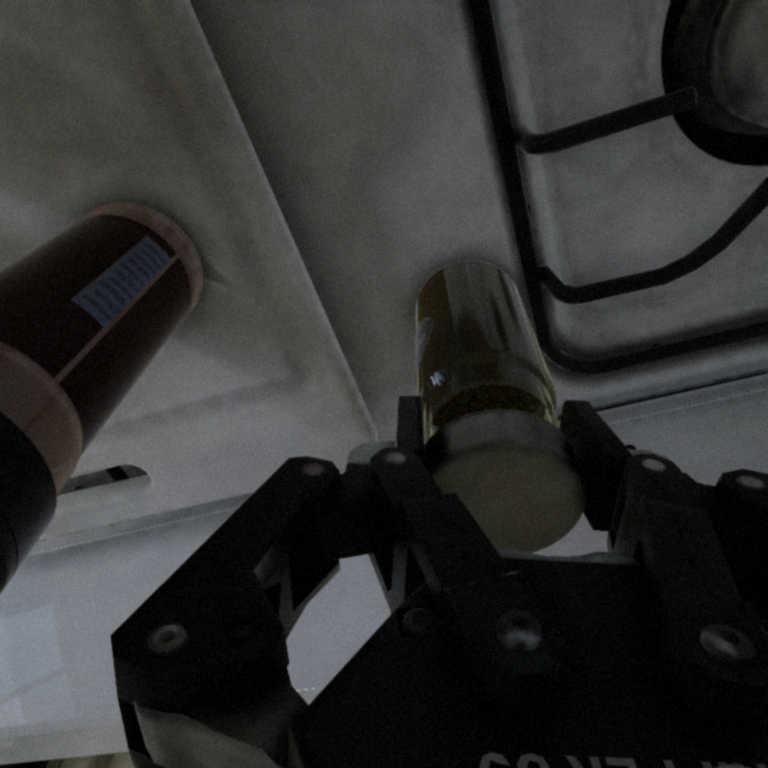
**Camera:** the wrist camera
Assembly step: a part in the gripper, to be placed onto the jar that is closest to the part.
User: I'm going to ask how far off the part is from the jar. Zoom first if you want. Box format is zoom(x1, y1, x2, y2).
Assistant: zoom(370, 270, 660, 560)
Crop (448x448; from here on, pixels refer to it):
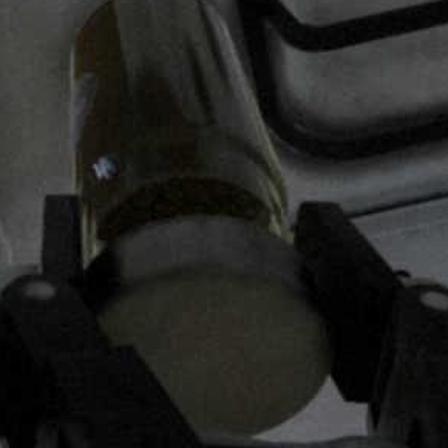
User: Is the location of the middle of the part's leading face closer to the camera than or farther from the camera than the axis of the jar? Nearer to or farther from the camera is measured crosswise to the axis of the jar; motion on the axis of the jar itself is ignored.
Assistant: Farther
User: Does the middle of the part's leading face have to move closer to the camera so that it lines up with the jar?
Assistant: Yes
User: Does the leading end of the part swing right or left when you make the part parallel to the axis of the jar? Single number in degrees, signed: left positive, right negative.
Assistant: 0
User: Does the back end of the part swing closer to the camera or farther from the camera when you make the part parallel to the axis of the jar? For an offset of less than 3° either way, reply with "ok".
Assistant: ok
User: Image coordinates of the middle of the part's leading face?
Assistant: (193, 310)
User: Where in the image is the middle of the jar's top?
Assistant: (186, 254)
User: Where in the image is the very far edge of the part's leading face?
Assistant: (207, 392)
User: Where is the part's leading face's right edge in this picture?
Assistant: (318, 293)
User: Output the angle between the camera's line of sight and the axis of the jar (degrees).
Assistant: 40°
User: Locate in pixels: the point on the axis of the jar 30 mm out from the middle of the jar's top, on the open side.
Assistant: (206, 369)
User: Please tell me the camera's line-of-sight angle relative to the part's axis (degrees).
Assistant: 43°
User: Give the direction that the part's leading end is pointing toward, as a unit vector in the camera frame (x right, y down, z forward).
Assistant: [0.06, -0.56, 0.83]
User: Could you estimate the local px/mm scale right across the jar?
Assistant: 5.2
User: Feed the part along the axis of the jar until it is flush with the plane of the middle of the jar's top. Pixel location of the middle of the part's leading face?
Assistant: (186, 271)
